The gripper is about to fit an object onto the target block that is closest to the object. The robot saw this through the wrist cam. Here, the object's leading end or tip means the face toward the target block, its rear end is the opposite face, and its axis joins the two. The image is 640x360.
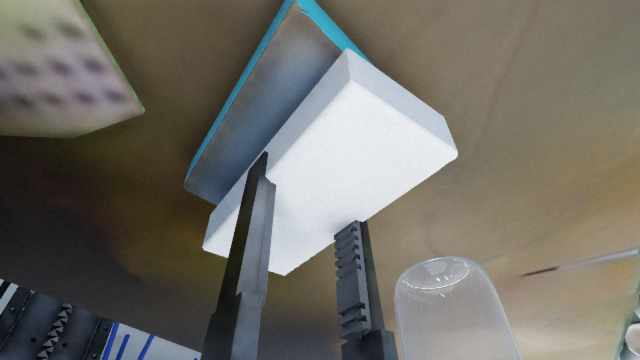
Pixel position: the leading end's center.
[309, 174]

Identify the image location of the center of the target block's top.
[269, 147]

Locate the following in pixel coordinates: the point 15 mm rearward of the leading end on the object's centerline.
[309, 203]

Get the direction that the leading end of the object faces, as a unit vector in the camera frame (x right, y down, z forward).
[-0.01, -0.75, 0.67]

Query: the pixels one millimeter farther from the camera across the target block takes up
1.7

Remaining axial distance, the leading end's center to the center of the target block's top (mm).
13.0 mm

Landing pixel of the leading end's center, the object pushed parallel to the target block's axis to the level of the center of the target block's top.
[309, 153]

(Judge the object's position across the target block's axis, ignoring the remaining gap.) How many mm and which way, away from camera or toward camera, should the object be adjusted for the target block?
1.8 mm toward the camera.

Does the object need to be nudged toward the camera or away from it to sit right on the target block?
Toward it

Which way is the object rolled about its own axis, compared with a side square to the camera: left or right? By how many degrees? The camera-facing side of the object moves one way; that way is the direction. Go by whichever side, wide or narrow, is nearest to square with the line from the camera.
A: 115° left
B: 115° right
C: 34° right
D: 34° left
C

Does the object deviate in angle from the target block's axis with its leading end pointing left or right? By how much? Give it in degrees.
0°

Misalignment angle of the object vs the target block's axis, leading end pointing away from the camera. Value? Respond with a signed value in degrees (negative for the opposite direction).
-1

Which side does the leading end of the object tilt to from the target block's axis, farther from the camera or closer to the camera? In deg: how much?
Closer, 1°
